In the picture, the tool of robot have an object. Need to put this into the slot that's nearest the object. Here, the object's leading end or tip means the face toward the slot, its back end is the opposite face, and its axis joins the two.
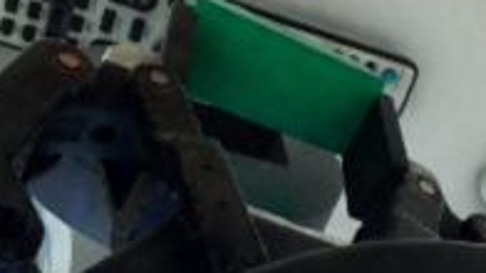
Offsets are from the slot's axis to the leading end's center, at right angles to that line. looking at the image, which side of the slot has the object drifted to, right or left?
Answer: right

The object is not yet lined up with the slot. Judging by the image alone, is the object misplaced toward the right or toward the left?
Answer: Toward the right

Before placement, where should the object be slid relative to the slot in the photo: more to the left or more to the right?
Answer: It should be slid more to the left.

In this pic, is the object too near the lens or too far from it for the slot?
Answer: Too near

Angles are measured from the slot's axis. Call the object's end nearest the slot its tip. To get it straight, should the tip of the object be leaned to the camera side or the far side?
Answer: Lean it 10° to the far side.

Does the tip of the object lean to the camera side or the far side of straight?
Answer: It leans to the camera side, by 10°.

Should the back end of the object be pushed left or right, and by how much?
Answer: Left, 4°
